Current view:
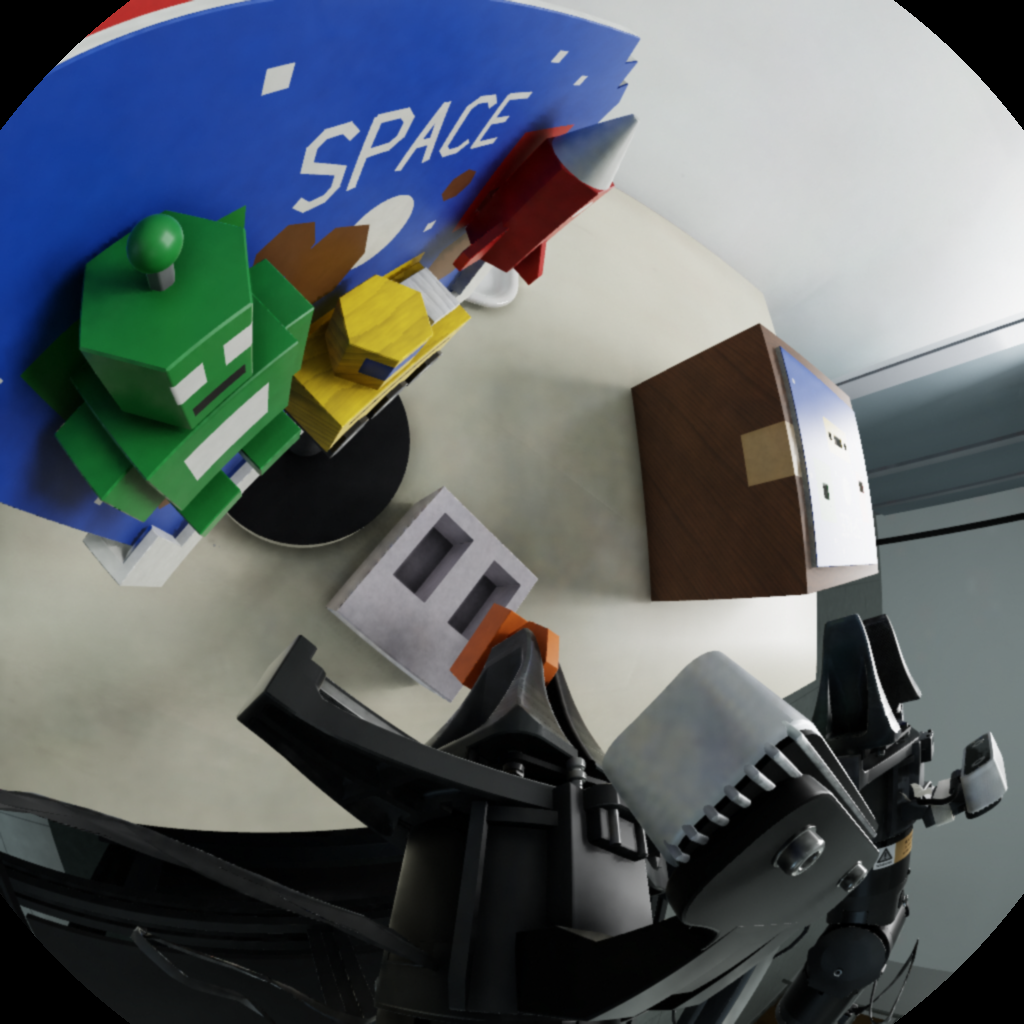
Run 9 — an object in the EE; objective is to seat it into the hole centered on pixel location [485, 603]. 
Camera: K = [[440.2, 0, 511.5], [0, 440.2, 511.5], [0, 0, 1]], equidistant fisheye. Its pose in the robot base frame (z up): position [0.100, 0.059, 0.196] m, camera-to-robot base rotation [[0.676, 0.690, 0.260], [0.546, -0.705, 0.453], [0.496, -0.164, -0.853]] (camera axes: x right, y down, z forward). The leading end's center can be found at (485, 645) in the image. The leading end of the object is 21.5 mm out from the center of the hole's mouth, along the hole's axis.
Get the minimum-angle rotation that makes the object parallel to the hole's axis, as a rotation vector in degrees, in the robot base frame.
[-10, -1, 0]
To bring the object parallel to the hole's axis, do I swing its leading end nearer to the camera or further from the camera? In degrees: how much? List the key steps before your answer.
Leading end at (485, 645)
10 mm back along its center line: (493, 650)
If it were straight, that would be at (495, 647)
The difference has a component of 1.5 px nearer to the camera
At about 1.87 px/mm, that's 1.5 / 1.87 = 0.8 mm
Its tail end leans asin(0.8 / 10) = 5° that way, so its leading end points further from the camera
Answer: 5° nearer
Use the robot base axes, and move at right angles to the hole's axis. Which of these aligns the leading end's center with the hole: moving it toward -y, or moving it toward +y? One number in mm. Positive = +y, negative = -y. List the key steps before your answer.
Move toward the bottom of the picture ≈ -21.8 mm, along [0.51, -0.86, 0.00]
Move further from the camera ≈ 7.5 mm, along [0.86, 0.51, 0.00]
y: -21.8 × -0.86 + 7.5 × 0.51 = 22.6 mm
Answer: 22.6
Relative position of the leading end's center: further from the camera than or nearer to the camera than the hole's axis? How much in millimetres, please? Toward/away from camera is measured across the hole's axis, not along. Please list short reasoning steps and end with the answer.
Leading end at (485, 645), hole at (485, 603)
Gap along the axis ≈ 21.5 mm
Pushed straight in, it lands at (468, 641)
Its miss has a component of 12.5 px nearer to the camera
Scale that way ≈ 1.67 px/mm
Offset = 12.5 / 1.67 = 7.5 mm
Answer: 7.5 mm nearer
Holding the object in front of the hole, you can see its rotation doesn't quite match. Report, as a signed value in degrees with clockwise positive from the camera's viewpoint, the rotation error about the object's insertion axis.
-7 degrees
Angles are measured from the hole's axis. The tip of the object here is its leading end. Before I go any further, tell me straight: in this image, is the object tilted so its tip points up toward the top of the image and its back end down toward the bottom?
Yes
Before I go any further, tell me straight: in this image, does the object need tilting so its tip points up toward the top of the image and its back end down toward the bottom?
No
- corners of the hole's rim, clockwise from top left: (494, 559), (521, 585), (476, 647), (447, 622)
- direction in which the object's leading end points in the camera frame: [-0.40, 0.03, 0.92]
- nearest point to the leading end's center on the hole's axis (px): (504, 604)
